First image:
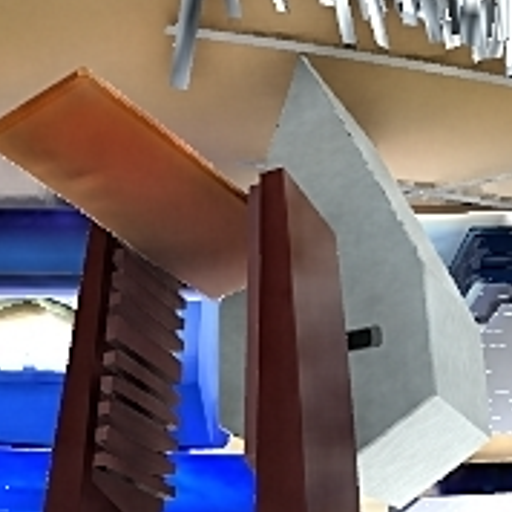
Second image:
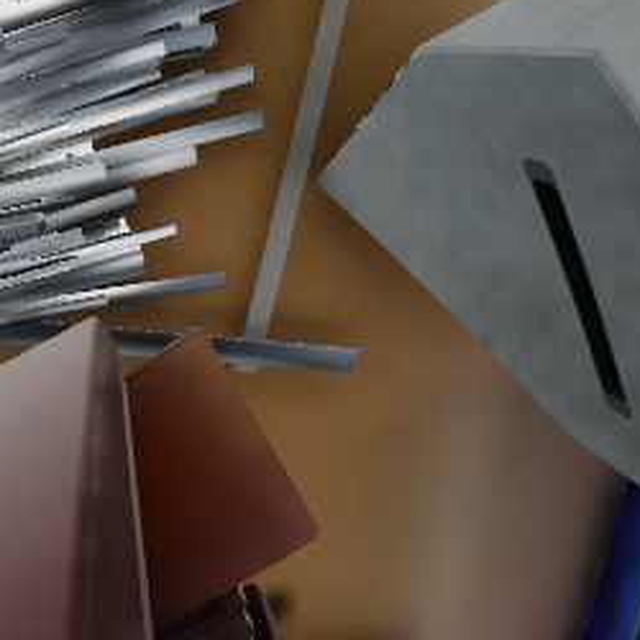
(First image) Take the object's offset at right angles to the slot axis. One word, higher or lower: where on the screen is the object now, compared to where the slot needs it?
higher
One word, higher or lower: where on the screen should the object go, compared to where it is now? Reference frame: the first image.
lower
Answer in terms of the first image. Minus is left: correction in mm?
-3.7 mm
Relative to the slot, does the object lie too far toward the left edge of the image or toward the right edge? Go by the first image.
It lies too far toward the right edge.
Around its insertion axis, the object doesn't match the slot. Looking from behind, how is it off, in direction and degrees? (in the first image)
Counter-clockwise by 10°
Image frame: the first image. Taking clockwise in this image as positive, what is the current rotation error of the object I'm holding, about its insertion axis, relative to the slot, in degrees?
-10°
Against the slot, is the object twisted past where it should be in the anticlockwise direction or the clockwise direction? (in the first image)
anticlockwise
